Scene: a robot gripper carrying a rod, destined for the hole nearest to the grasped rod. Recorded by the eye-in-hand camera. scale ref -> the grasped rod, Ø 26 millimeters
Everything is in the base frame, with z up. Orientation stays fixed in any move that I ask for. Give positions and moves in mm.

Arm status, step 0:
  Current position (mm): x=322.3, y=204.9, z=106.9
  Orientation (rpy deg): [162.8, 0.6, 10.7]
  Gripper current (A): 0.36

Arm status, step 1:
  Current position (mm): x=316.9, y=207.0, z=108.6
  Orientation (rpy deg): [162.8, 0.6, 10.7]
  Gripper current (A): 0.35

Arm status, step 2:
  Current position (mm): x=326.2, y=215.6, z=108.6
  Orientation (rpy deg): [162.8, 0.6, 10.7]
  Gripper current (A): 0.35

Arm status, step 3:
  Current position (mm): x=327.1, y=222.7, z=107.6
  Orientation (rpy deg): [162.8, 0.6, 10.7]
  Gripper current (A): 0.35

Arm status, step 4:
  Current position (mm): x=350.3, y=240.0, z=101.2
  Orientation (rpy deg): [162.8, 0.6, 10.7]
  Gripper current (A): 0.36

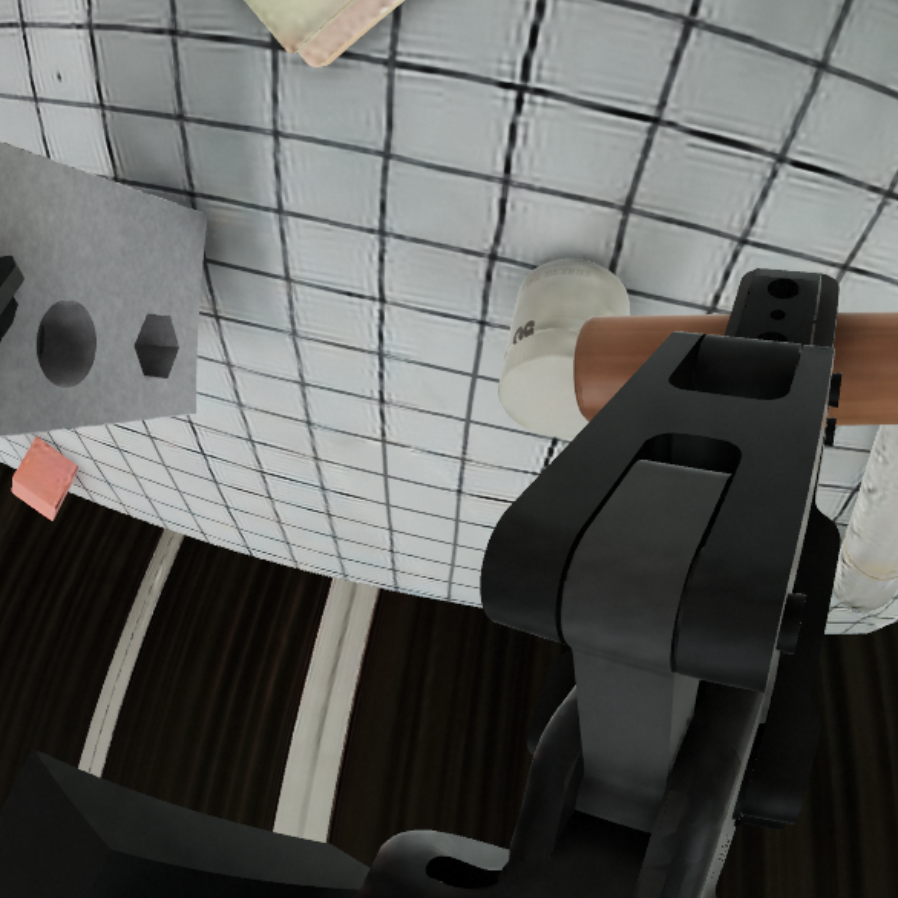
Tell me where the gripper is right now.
x=350.3, y=240.0, z=101.2
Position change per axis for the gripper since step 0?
x=28.0, y=35.1, z=-5.7
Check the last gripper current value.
0.36 A
